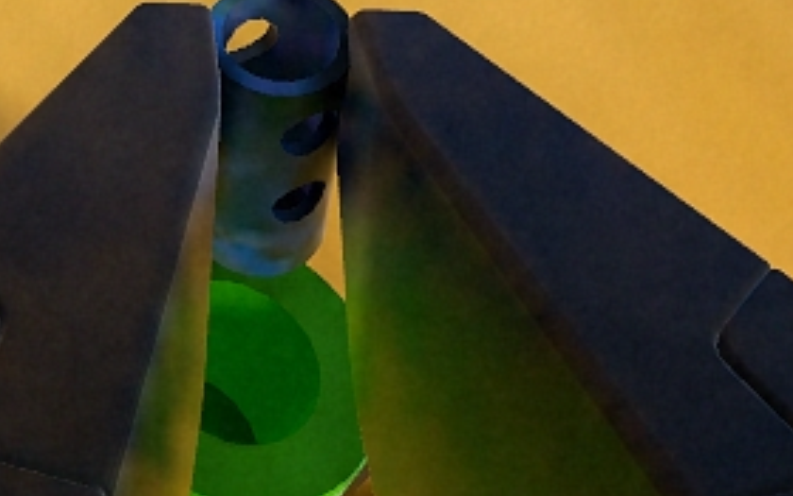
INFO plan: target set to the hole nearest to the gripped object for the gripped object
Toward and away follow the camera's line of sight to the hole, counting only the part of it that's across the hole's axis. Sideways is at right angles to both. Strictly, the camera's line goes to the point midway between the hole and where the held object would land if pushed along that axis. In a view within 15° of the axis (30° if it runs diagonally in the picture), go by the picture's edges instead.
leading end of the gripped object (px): (257, 222)
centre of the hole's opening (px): (234, 360)
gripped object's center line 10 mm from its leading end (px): (269, 123)
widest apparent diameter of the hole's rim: 188 px
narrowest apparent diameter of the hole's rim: 147 px
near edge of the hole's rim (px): (194, 426)
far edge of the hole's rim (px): (271, 298)
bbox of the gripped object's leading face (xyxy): [190, 166, 324, 279]
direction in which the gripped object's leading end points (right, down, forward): [-0.01, 0.70, 0.72]
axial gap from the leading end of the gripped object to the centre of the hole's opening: 2.5 mm
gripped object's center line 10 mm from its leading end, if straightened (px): (314, 126)
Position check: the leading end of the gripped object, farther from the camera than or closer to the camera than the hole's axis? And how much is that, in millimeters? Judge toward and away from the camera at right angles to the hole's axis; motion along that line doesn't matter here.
8.0 mm farther
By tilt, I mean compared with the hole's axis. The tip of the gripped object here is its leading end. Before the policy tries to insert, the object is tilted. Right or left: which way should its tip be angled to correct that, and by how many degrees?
Left, 13 degrees
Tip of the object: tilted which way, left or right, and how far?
13° to the right
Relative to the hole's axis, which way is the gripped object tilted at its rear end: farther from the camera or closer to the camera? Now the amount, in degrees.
8° closer
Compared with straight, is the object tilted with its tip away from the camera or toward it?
It's tilted with its tip away from the camera.
